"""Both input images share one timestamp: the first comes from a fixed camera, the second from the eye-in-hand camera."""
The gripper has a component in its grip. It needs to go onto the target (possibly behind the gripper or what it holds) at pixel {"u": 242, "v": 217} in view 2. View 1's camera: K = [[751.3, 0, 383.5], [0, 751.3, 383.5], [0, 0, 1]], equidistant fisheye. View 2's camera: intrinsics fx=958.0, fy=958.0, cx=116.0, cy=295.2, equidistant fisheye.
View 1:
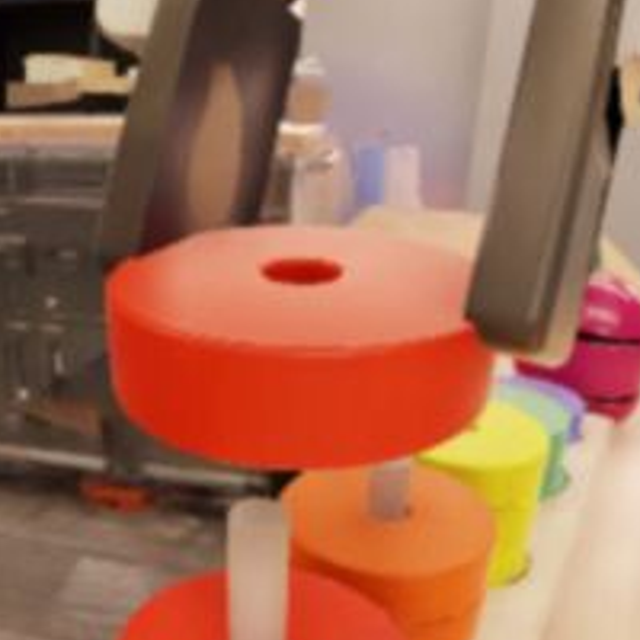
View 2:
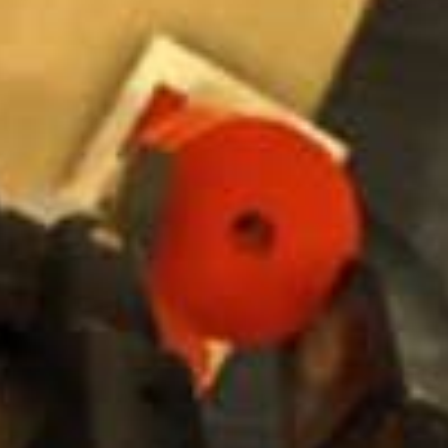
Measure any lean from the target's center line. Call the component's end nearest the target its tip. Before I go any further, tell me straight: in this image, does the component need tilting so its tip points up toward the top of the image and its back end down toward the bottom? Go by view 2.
Yes

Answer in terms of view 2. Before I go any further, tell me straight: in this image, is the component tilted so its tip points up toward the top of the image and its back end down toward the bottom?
No

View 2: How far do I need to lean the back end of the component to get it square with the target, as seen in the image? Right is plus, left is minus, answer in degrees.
-2°

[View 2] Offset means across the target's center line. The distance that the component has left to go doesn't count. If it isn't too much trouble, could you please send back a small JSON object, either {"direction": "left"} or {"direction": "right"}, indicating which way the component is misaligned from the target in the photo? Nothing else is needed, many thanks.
{"direction": "left"}

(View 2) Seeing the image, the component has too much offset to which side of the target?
The left

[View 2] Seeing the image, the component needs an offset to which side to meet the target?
The right

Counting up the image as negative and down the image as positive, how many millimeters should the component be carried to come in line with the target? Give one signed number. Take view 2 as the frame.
+2 mm

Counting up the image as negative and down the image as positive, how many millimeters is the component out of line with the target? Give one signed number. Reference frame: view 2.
-2 mm
